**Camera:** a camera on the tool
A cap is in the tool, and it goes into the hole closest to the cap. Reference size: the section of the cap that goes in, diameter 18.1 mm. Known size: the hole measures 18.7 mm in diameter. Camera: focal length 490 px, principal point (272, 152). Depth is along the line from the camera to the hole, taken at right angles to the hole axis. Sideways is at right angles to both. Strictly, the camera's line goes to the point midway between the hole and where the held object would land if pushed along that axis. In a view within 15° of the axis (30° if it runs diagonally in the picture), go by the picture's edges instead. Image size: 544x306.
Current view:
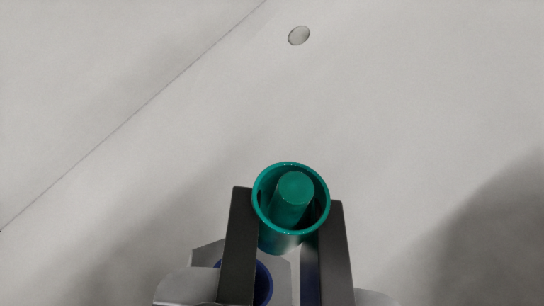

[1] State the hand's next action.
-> Tilt the cap's tail end 15° farther from the camera, pivoting on its leading end. Move the cap 1.9 mm left. Then slide it straight in.
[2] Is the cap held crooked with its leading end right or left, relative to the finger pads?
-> left
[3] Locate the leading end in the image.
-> (275, 229)
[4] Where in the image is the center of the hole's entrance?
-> (241, 282)
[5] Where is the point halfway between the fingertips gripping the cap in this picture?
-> (281, 222)
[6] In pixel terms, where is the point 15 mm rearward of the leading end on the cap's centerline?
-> (285, 208)
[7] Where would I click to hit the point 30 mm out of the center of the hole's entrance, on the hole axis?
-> (266, 232)
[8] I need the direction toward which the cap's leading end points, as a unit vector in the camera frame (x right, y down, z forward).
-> [-0.16, 0.48, 0.86]
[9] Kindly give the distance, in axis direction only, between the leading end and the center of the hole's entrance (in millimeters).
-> 32.8
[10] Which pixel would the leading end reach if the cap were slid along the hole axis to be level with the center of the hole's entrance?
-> (247, 284)
